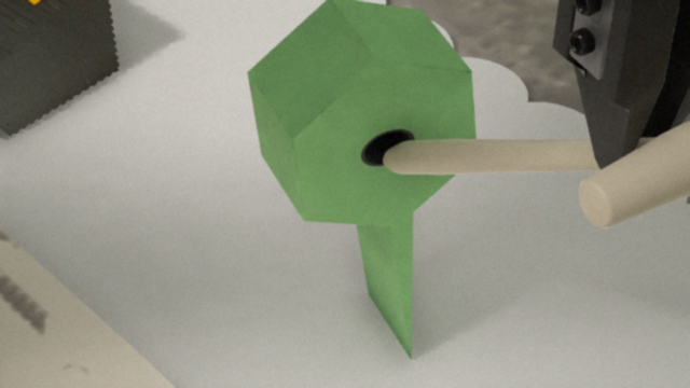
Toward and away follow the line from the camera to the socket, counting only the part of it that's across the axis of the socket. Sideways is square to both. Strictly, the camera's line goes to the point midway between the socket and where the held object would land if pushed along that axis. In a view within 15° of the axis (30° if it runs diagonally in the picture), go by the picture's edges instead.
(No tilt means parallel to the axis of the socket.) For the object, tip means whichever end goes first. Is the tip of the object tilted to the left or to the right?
The tip is tilted to the left.
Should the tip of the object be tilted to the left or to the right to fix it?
The tip should be tilted to the right.
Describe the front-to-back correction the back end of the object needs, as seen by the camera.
Leaning away from the camera
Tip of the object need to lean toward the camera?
Yes
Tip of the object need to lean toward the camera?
Yes
